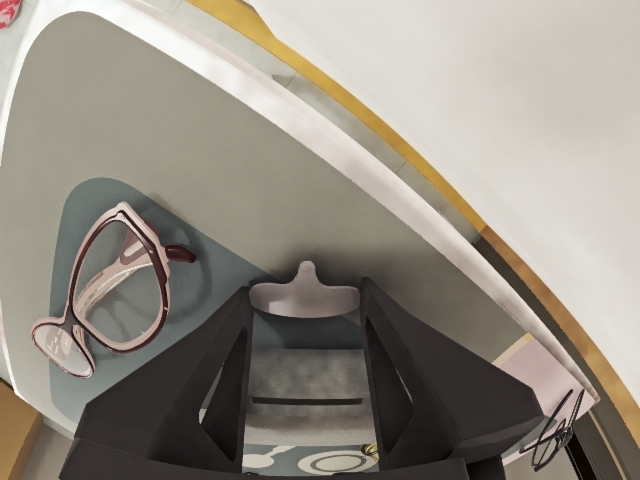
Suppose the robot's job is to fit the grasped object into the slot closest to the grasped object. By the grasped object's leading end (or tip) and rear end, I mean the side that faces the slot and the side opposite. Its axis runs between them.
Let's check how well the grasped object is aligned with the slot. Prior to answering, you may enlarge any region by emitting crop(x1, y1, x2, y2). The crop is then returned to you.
crop(170, 200, 410, 440)
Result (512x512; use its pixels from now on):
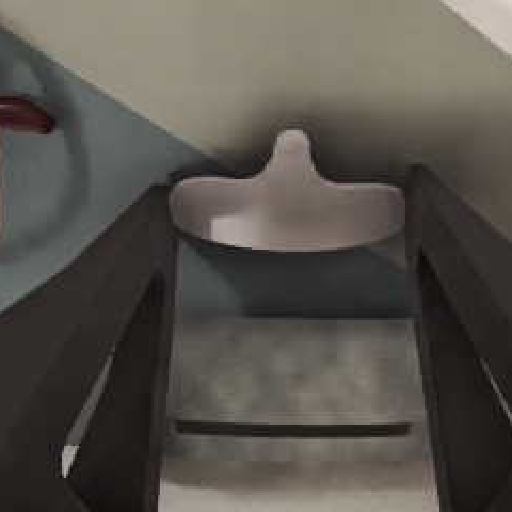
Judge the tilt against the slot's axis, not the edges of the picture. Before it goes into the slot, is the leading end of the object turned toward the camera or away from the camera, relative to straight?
away
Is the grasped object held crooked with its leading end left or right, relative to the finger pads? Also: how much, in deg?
5° left
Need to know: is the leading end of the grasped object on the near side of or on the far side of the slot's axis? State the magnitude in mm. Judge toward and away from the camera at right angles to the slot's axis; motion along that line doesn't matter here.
25.1 mm to the far side
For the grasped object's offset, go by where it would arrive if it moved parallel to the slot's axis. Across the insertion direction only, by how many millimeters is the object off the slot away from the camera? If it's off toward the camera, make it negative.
+25.1 mm
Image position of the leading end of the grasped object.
[284, 249]
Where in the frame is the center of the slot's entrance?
[293, 431]
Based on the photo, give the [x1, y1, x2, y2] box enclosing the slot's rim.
[171, 419, 414, 435]
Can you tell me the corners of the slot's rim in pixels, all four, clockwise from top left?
[173, 419], [412, 422], [414, 435], [171, 432]
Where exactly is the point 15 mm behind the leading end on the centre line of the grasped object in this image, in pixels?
[288, 189]
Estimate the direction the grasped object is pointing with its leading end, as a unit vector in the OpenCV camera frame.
[-0.09, 0.84, 0.53]
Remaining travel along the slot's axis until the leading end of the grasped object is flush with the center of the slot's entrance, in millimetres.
24.1 mm
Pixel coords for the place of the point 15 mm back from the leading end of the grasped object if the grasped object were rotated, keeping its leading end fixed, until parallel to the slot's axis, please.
[287, 186]
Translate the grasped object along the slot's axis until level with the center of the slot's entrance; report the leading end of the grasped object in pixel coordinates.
[280, 330]
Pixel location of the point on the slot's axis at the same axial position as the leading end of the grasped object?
[300, 356]
